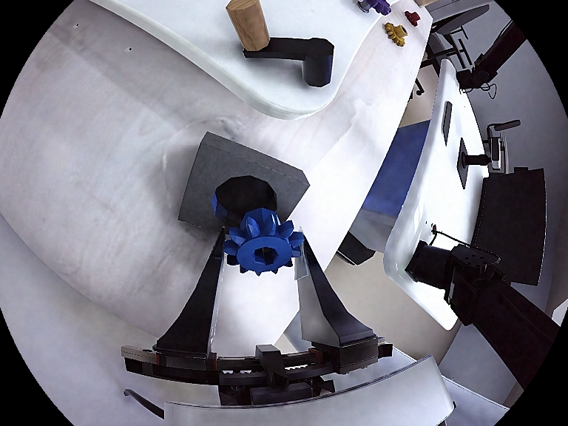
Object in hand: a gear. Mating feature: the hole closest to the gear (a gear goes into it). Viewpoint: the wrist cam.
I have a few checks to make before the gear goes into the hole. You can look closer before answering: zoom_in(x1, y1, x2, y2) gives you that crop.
zoom_in(150, 100, 330, 280)
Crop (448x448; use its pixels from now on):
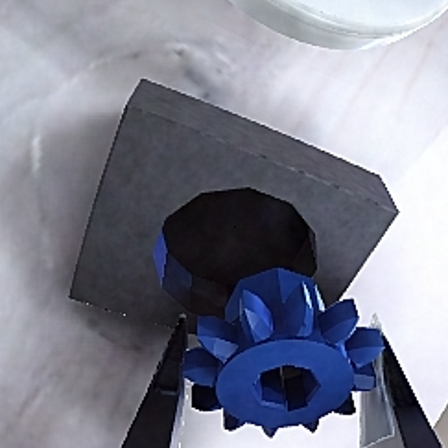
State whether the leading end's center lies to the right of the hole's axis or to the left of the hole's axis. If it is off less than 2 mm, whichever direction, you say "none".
right
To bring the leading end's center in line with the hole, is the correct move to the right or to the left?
left
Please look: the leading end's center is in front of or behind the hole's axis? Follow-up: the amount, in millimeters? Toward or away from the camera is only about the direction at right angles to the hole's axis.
12.1 mm behind
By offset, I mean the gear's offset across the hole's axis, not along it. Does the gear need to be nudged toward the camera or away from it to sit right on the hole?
Toward it
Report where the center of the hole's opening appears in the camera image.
(235, 261)
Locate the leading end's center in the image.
(274, 306)
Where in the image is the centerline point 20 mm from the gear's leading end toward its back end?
(281, 357)
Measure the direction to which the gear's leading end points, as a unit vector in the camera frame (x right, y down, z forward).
[-0.17, -0.63, 0.76]
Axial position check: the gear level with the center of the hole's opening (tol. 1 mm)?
no
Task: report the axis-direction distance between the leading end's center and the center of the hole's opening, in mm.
6.3
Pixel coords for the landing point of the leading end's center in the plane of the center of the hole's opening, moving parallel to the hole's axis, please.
(273, 291)
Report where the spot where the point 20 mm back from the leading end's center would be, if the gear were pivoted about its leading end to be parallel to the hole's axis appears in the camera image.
(281, 357)
